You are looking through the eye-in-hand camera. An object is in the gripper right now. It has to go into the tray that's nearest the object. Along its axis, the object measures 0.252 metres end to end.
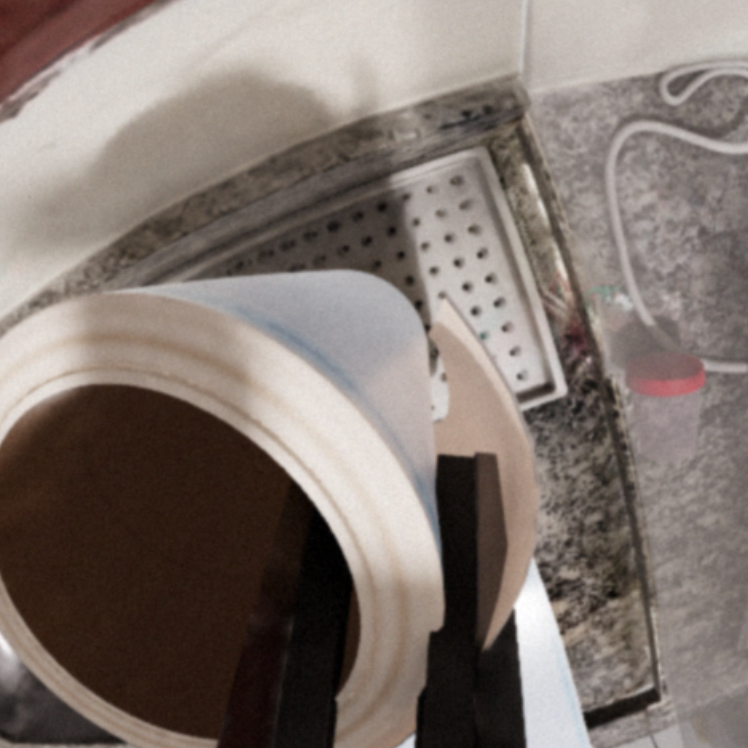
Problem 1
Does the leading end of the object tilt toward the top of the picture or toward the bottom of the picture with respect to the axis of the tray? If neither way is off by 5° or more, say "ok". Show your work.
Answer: Leading end at (343, 356)
50 mm back along its center line: (329, 372)
If it were straight, that would be at (330, 371)
The difference has a component of 0.7 px toward the bottom of the picture
At about 1.88 px/mm, that's 0.7 / 1.88 = 0.4 mm
Its back end leans asin(0.4 / 50) = 0° that way
Answer: ok
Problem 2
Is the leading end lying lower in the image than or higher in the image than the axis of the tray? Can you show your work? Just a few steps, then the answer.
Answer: Leading end at (343, 356), tray at (271, 364)
Gap along the axis ≈ 19.2 mm
Pushed straight in, it lands at (347, 352)
Its miss has a component of 11.0 px toward the top of the picture
Scale that way ≈ 1.49 px/mm
Offset = 11.0 / 1.49 = 7.4 mm
Answer: Higher
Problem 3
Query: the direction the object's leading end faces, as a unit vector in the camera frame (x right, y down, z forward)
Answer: [0.02, -0.30, 0.95]
